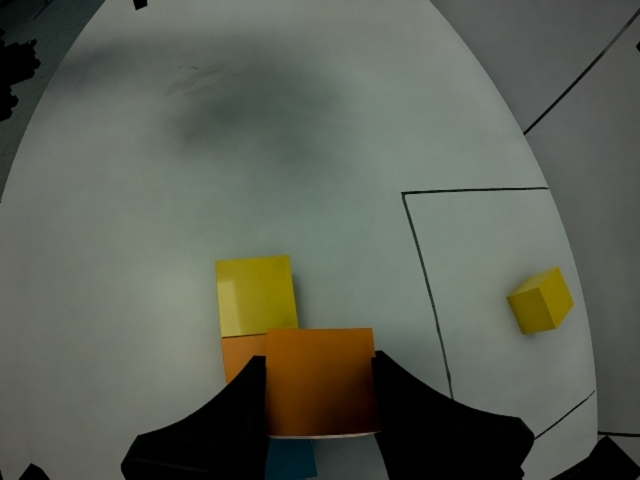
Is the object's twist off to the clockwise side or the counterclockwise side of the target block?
clockwise
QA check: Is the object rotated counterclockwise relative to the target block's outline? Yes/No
No
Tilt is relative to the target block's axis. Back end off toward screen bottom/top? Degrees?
Toward screen top, 19°
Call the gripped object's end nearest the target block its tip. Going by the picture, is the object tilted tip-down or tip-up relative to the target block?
tip-down
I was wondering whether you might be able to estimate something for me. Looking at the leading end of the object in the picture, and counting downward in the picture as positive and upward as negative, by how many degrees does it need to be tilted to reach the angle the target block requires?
-19°
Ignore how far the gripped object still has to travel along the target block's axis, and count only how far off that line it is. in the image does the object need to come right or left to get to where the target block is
left
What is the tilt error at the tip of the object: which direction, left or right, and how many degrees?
Right, 6°
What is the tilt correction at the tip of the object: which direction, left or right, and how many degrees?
Left, 6°
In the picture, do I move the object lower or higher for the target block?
Move it higher in the picture.
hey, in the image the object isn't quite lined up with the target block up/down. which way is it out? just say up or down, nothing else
down
